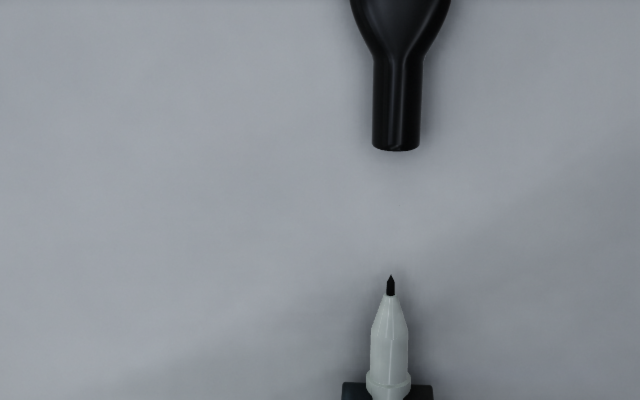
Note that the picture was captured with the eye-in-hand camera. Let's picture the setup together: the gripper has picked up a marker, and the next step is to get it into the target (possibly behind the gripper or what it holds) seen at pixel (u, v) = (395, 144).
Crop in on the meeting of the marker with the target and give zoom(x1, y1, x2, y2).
zoom(250, 20, 590, 360)
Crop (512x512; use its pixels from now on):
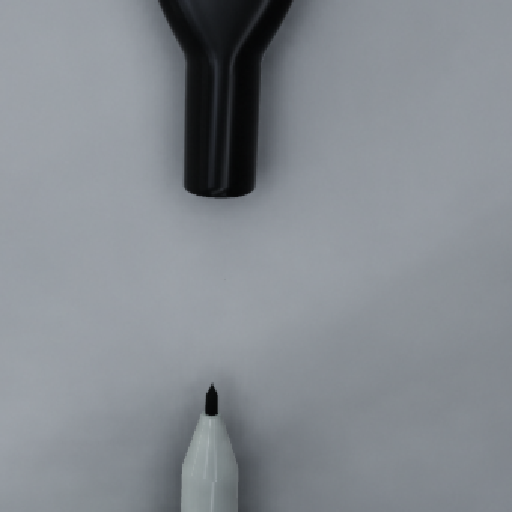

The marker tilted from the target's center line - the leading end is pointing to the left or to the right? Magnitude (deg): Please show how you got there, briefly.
Leading end at x=212, y=382
20 mm back along its center line: x=209, y=503
If it were straight, that would be at x=208, y=494
The difference has a component of 0.8 px to the right
At about 6.42 px/mm, that's 0.8 / 6.42 = 0.1 mm
Its tail end leans asin(0.1 / 20) = 0° that way
Final answer: 0°

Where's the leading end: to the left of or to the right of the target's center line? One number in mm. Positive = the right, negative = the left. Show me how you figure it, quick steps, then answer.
Leading end at x=212, y=382, target at x=219, y=188
Gap along the axis ≈ 30.4 mm
Pushed straight in, it lands at x=218, y=187
Its miss has a component of 1.1 px to the left
Scale that way ≈ 7.26 px/mm
Offset = 1.1 / 7.26 = 0.2 mm
Final answer: -0.2

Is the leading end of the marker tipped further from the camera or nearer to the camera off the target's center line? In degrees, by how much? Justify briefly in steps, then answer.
Leading end at x=212, y=382
20 mm back along its center line: x=209, y=503
If it were straight, that would be at x=208, y=494
The difference has a component of 9.7 px nearer to the camera
At about 3.75 px/mm, that's 9.7 / 3.75 = 2.6 mm
Its tail end leans asin(2.6 / 20) = 7° that way, so its leading end points further from the camera
Final answer: 7° further

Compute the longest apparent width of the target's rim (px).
63

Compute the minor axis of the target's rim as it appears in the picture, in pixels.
18

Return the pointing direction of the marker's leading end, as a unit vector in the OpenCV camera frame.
[-0.01, -0.97, -0.24]
